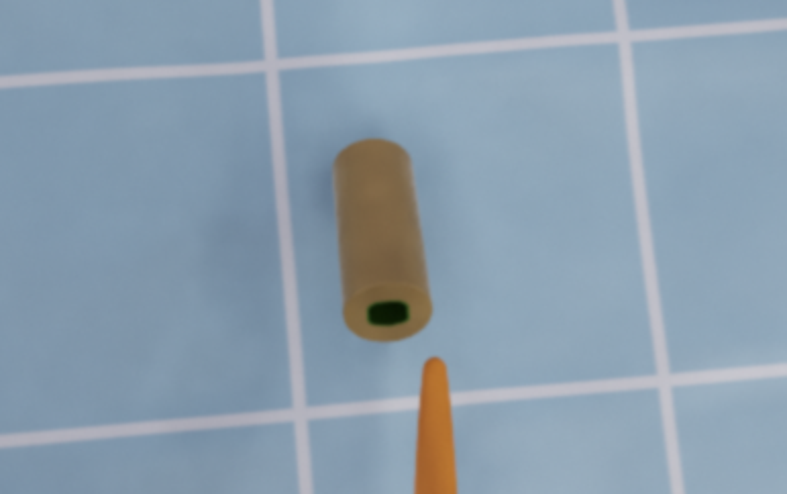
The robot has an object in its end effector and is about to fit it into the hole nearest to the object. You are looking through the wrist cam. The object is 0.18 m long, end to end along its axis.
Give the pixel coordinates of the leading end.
x=434, y=358

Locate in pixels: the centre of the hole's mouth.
x=388, y=314

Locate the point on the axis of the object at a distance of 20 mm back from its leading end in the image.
x=435, y=455

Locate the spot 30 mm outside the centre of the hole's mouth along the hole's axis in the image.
x=403, y=453

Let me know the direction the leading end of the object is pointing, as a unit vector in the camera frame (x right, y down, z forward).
[-0.01, -0.83, 0.56]

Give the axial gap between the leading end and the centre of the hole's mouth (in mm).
6.6 mm

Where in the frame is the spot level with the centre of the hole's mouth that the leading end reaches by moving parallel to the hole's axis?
x=430, y=330

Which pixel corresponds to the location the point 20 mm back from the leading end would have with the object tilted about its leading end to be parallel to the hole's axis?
x=447, y=451

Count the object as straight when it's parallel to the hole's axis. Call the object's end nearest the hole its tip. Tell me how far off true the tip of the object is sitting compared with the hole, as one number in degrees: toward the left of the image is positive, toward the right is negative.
-6°

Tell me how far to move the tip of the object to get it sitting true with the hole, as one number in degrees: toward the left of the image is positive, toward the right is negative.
6°

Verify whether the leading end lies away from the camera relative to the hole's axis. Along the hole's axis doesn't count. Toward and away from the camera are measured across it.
yes

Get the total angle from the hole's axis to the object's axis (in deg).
7°
